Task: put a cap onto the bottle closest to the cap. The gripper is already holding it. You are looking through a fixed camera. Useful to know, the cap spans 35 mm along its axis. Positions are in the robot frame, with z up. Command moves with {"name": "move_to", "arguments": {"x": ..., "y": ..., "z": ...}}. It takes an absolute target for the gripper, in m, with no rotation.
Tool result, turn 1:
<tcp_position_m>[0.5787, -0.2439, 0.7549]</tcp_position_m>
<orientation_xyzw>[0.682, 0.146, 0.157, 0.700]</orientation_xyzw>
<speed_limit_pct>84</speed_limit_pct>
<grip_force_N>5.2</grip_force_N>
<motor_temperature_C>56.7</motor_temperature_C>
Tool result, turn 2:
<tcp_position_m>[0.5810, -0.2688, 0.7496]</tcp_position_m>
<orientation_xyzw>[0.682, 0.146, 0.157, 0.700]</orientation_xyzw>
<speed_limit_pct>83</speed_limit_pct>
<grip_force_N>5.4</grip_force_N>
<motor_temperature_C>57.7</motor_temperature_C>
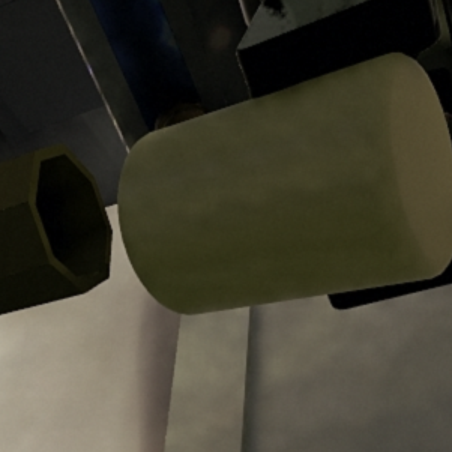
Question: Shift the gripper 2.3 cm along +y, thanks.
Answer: {"name": "move_to", "arguments": {"x": 0.5810, "y": -0.2458, "z": 0.7496}}
